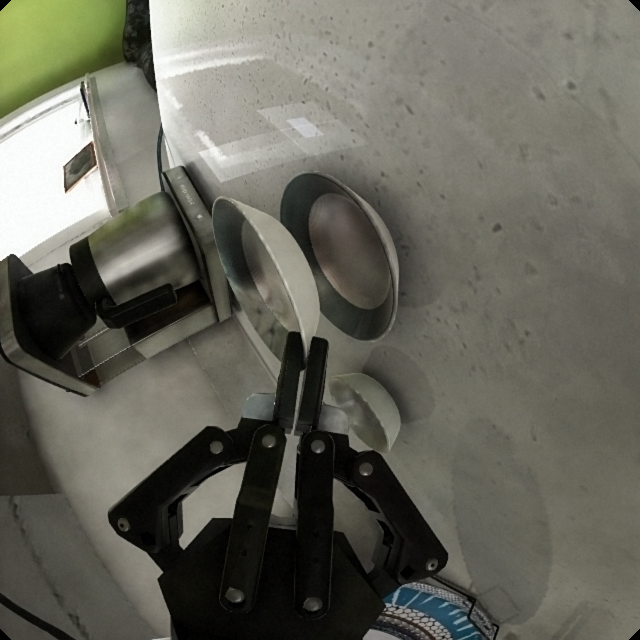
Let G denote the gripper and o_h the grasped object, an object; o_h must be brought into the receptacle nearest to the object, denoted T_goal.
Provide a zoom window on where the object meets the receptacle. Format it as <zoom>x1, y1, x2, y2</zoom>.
<zoom>160, 120, 470, 430</zoom>
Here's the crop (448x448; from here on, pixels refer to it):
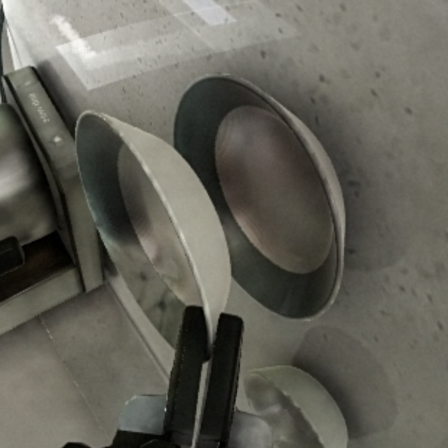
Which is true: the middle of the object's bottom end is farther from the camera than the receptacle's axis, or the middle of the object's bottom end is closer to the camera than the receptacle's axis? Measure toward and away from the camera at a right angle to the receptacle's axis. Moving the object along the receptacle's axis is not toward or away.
farther
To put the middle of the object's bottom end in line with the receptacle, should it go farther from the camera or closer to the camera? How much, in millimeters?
7.5 mm closer
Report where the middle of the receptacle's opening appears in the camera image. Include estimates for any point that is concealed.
(242, 204)
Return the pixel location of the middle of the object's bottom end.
(184, 218)
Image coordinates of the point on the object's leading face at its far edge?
(160, 230)
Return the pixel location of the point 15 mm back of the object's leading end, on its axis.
(145, 236)
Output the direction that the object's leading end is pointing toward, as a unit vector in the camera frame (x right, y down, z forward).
[0.81, -0.45, 0.38]
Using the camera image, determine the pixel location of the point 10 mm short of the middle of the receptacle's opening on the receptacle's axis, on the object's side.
(218, 215)
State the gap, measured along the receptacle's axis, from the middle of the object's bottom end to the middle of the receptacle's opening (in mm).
18.5
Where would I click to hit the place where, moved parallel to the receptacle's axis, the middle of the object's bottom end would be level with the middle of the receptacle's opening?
(228, 198)
